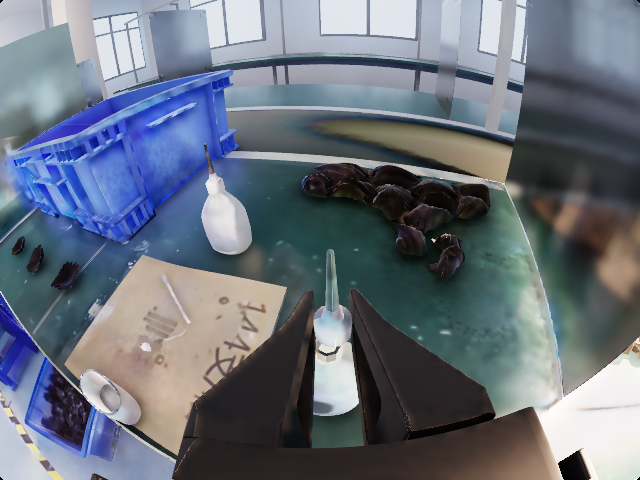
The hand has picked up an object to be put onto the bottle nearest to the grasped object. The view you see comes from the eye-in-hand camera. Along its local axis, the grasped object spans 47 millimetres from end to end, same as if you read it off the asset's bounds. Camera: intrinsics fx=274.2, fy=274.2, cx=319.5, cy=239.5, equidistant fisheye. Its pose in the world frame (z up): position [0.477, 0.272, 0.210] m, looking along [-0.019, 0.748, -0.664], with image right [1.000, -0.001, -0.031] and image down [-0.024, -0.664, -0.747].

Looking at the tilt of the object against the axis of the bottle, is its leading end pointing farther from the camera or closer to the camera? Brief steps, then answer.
If it were straight, the object would be seen about 29° from end-on
It's seen about 31° from end-on
Its back end leans 31 - 29 = 2° farther from the camera, so its leading end points closer to the camera
=> closer
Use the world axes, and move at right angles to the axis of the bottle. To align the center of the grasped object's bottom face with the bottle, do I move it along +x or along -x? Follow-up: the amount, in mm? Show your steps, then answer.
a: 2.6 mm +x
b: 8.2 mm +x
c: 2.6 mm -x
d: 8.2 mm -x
Move right ≈ -2.5 mm, along [1.00, -0.02, 0.00]
Move farther from the camera ≈ -2.6 mm, along [0.02, 1.00, 0.00]
x: -2.5 × 1.0 + -2.6 × 0.02 = -2.6 mm
=> c
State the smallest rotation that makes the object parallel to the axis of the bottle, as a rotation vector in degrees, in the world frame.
[2, 1, 0]
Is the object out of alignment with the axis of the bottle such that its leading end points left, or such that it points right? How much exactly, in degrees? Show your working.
Leading end at (333, 331)
30 mm back along its center line: (331, 286)
If it were straight, that would be at (333, 289)
The difference has a component of 2.2 px left
At about 2.88 px/mm, that's 2.2 / 2.88 = 0.8 mm
Its back end leans asin(0.8 / 30) = 2° that way, so its leading end points right
=> right, 2°
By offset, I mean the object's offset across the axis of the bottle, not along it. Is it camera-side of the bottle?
No.
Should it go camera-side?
Yes.
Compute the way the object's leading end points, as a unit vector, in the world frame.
[0.02, -0.04, -1.00]
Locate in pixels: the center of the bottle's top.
(327, 343)
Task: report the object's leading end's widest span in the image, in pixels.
38 px
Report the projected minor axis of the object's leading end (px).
32 px
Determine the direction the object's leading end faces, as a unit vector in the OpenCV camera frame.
[0.05, 0.77, 0.64]
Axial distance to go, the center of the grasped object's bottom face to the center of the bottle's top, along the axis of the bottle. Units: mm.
7.2 mm
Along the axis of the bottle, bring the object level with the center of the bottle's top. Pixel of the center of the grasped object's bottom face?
(332, 338)
